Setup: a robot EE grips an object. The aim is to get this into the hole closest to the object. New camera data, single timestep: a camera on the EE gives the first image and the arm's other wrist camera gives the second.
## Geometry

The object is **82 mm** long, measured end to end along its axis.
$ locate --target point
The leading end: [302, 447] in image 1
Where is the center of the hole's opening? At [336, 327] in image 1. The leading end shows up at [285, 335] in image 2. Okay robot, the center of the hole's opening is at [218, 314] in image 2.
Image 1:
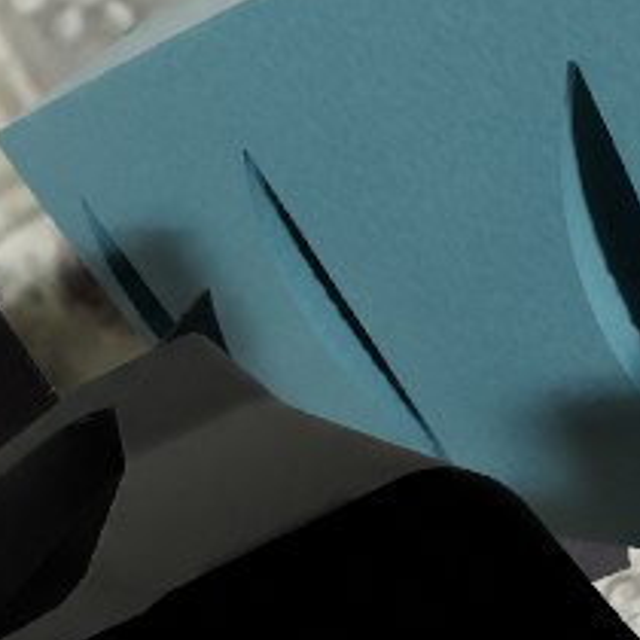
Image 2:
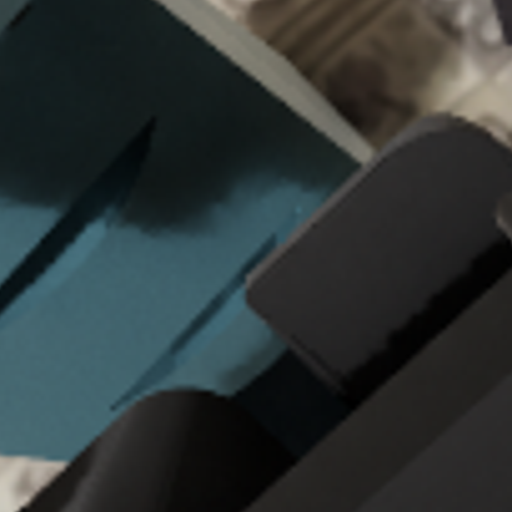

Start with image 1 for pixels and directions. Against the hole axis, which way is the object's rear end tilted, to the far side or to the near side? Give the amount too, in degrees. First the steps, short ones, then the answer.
If it were straight, the object would be seen about 68° from end-on
It's seen about 60° from end-on
Its rear end leans 68 - 60 = 8° to the near side, so its leading end points to the far side
Final answer: near side, 8 degrees
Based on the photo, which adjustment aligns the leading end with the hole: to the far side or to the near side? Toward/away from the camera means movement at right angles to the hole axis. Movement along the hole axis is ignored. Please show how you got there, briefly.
Image 1: leading end at [302, 447], hole at [336, 327]
Image 2: leading end at [285, 335], hole at [218, 314]
Let g be the gap along the axis, d the offset away from image 1's camera, and s the offset to the right in image 1
s ≈ 5.9 mm
In image 1 it looks 14.1 mm out along the axis: 0.87 g + 0.5 d - 0.02 s = 14.1
In image 2 it looks 8.0 mm across the axis (right is positive): 0.81 d + 0.58 s = 8.0
Solving: g = 13.1 mm, d = 5.7 mm
Final answer: near side
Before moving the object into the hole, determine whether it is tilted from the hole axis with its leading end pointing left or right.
left
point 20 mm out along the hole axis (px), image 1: [240, 444]
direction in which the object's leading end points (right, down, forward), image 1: [0.48, -0.58, 0.66]
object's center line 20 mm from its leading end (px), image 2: [336, 419]
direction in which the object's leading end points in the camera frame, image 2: [-0.45, -0.46, 0.76]
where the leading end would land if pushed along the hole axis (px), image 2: [250, 286]
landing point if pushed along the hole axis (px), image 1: [359, 373]
